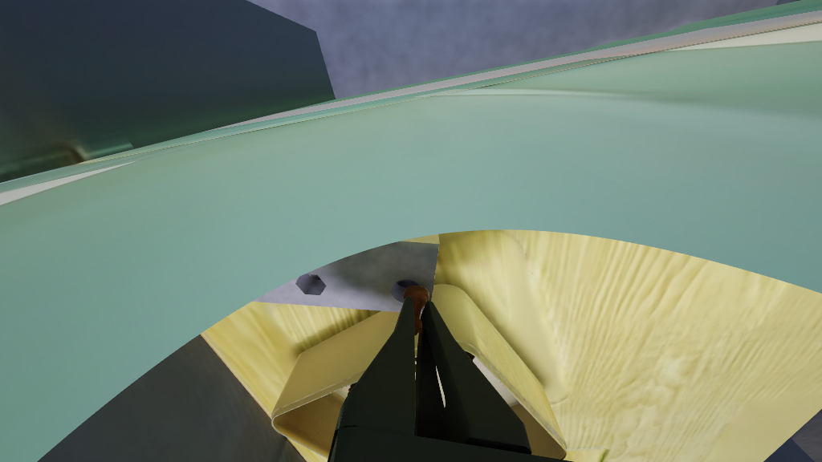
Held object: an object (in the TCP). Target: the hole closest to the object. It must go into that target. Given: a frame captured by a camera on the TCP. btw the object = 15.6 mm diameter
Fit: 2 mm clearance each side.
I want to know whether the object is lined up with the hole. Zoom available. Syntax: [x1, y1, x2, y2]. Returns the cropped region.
[370, 240, 470, 340]
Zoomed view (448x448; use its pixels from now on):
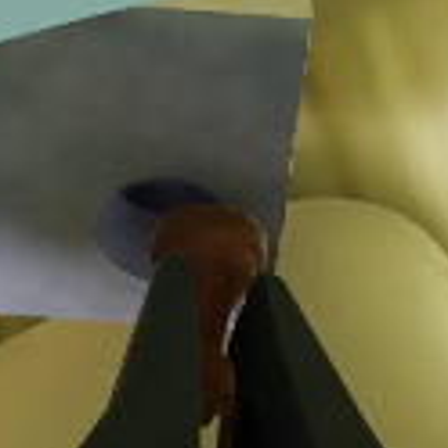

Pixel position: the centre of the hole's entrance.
x=165, y=232

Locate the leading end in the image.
x=209, y=237

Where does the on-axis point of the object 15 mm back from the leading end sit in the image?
x=200, y=337

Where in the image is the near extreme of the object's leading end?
x=210, y=202

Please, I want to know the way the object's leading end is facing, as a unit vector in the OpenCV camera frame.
[0.09, -0.67, 0.74]

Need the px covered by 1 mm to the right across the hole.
7.1

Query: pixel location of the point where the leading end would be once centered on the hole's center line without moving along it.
x=163, y=257

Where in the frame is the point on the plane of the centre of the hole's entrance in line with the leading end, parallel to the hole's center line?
x=209, y=212

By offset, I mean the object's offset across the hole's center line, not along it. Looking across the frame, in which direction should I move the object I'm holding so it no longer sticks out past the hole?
To the left.

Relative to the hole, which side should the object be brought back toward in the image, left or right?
Left

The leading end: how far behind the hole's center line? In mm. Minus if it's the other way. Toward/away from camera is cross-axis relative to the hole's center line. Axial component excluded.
-4

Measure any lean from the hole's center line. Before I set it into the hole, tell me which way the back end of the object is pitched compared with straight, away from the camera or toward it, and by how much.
Away from the camera by 12.3°
